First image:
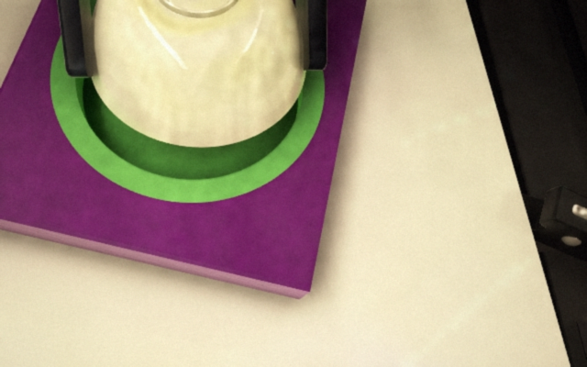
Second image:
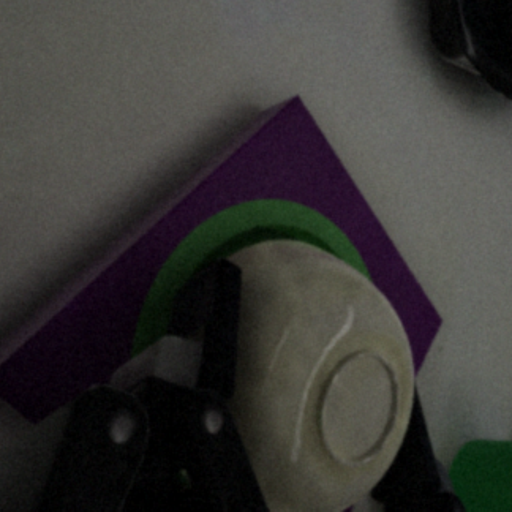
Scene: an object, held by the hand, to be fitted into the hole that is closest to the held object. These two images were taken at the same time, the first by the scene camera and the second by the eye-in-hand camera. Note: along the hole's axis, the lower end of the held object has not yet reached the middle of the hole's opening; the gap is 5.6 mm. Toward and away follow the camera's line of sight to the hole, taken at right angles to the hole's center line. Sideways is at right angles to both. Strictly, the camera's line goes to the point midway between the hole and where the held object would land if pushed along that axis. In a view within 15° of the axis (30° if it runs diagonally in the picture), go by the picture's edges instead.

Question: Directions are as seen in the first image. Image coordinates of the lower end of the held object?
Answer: (200, 55)
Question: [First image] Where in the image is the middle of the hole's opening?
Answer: (193, 75)
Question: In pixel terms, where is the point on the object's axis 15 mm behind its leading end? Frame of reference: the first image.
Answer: (199, 29)
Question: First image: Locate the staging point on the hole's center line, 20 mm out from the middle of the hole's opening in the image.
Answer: (191, 46)
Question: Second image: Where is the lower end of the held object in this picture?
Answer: (279, 366)
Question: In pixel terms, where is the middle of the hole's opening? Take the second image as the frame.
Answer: (282, 351)
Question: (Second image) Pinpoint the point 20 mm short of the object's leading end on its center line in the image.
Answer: (319, 385)
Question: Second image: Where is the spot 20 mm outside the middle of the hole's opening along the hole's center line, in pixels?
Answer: (322, 360)
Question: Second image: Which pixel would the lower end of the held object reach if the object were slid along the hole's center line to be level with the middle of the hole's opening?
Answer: (269, 363)
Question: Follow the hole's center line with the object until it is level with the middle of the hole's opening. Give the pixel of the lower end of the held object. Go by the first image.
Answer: (200, 63)
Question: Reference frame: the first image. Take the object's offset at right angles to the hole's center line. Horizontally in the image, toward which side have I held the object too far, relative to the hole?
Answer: The right.
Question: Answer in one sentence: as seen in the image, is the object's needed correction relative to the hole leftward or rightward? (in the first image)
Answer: Its needed correction is leftward.
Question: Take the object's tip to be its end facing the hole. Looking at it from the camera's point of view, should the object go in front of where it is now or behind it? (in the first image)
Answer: front
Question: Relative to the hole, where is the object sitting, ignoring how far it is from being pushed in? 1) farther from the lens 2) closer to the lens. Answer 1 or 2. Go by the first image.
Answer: 1
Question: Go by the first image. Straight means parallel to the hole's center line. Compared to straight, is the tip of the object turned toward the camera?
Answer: Yes
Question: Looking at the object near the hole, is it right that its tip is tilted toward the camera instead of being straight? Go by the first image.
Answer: Yes
